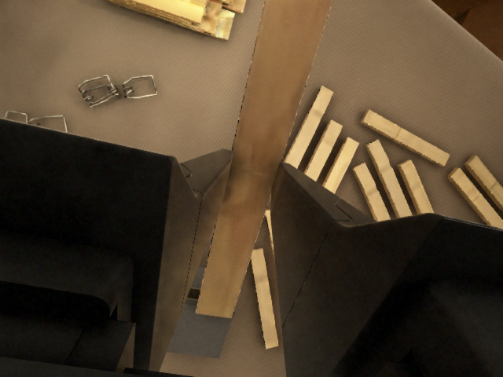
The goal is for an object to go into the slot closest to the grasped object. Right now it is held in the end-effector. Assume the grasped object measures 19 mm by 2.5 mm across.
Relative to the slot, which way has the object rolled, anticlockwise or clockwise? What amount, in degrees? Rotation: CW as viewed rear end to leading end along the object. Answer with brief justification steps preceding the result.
Across its leading end, its midline runs from [195, 311] to [231, 316]
Matched to the slot, that would run from [195, 311] to [231, 316]
So it's rolled about 0°
Answer: 0°
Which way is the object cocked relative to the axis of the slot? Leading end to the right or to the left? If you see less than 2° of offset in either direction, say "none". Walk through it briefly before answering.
Leading end at [213, 313]
50 mm back along its center line: [233, 241]
If it were straight, that would be at [234, 242]
The difference has a component of 1.3 px to the left
At about 2.27 px/mm, that's 1.3 / 2.27 = 0.6 mm
Its rear end leans asin(0.6 / 50) = 1° that way, so its leading end points to the right
Answer: none
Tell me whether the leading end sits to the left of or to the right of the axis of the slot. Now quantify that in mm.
9.5 mm right
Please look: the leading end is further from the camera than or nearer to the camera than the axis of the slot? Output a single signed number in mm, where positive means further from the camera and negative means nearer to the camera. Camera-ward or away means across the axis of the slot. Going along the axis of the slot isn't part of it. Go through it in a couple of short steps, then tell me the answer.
Leading end at [213, 313], slot at [200, 294]
Gap along the axis ≈ 3.1 mm
Pushed straight in, it lands at [212, 317]
Its miss has a component of 19.3 px nearer to the camera
Scale that way ≈ 1.59 px/mm
Offset = 19.3 / 1.59 = 12.1 mm
Answer: -12.1
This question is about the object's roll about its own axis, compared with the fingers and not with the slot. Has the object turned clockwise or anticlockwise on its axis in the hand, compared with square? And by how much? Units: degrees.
1° anticlockwise
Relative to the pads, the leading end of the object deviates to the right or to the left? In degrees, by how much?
0°
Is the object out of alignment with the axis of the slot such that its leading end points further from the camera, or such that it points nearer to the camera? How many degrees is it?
1° nearer
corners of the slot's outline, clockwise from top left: [181, 286], [221, 293], [220, 302], [179, 296]
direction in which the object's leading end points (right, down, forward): [-0.24, 0.85, 0.46]
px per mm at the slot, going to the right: 1.8
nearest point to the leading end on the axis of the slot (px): [201, 291]
